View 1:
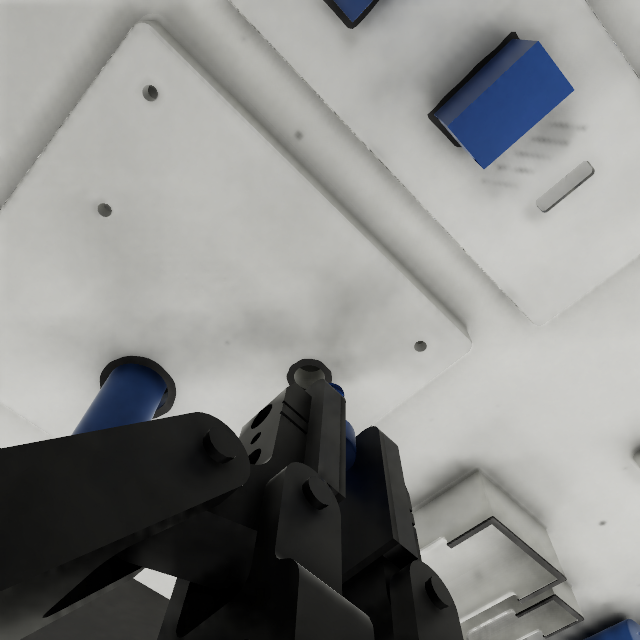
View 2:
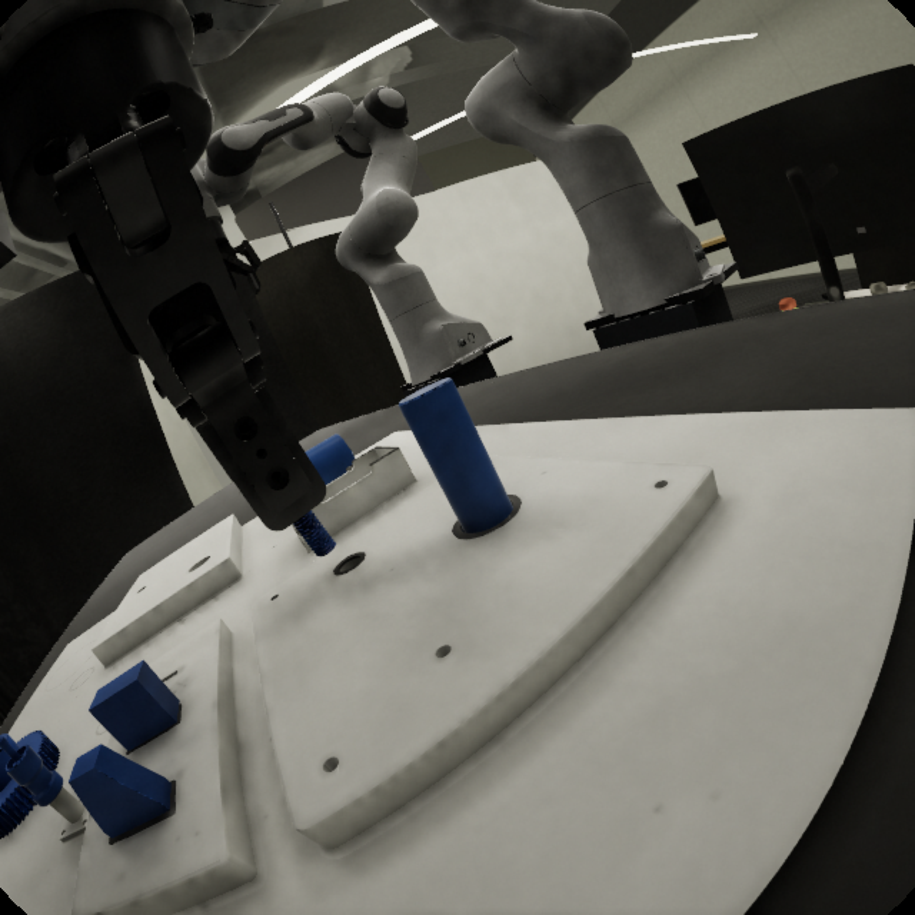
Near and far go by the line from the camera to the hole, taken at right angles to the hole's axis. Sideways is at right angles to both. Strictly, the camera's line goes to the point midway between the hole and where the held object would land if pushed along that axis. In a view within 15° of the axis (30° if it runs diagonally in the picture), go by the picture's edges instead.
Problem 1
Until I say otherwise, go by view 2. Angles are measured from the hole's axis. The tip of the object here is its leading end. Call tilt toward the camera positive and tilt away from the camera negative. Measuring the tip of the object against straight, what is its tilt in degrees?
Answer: -5.0°
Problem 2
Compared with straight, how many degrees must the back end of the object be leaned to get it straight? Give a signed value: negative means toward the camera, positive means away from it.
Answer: +5.0°
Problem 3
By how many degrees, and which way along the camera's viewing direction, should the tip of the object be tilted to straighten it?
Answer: 5.0° toward the camera
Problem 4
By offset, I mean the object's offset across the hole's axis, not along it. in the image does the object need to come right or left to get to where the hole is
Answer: right
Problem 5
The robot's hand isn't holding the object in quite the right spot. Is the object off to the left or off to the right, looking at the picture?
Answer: It's off to the left.
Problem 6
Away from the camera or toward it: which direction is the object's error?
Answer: Away from the camera.
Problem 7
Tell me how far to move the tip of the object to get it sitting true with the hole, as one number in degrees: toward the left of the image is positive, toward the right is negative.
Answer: 4.5°
